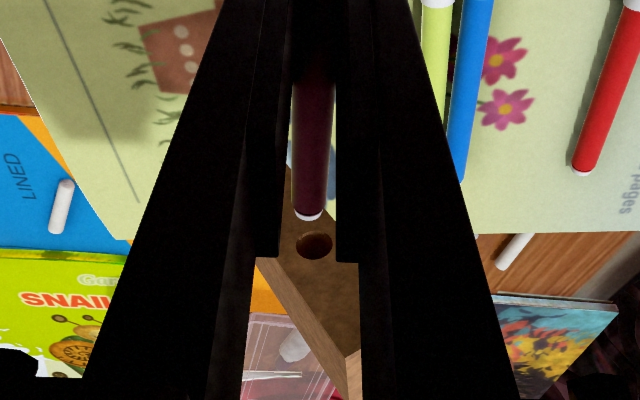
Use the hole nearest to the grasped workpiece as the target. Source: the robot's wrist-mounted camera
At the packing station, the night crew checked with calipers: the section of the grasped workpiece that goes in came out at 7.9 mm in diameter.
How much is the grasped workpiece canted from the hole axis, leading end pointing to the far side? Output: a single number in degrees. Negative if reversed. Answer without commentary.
6

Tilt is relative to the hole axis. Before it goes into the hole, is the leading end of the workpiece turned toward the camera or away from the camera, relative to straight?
away

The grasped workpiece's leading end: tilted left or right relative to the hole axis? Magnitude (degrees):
Left, 6°

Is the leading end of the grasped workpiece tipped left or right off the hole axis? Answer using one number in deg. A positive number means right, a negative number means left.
-6
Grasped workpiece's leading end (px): [308, 213]
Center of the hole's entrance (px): [314, 244]
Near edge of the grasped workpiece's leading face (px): [309, 224]
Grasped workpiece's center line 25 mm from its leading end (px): [311, 136]
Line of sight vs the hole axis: 39°
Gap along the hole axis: 0.012 m
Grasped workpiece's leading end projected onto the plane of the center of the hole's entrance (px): [312, 245]
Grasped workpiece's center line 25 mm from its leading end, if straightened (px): [296, 129]
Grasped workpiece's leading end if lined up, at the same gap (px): [310, 213]
